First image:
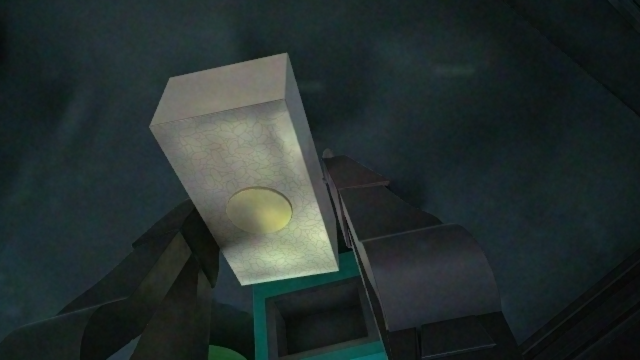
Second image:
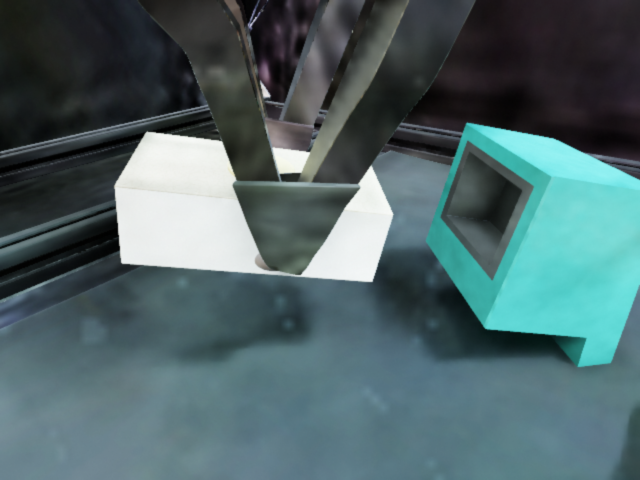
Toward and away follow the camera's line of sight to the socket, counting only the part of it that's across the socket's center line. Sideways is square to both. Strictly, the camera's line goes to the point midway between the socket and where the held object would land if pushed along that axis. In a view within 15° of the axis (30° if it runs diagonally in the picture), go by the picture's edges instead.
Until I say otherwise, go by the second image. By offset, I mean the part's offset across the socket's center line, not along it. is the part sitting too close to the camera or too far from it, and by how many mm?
too far from the camera, 1.5 mm
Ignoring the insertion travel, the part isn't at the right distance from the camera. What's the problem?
It's too far from the camera.
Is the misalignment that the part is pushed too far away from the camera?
Yes
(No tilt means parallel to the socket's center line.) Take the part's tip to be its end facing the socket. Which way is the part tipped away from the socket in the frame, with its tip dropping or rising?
rising
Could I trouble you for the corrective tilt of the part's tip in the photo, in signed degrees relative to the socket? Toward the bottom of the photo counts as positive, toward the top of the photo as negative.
+1.7°
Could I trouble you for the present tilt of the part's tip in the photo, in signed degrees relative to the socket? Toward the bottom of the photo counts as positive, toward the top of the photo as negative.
-1.7°
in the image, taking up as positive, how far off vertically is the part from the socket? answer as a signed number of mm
-8.7 mm
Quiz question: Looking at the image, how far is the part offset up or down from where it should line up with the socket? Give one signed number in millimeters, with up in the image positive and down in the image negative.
-8.7 mm
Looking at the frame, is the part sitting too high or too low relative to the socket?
Too low
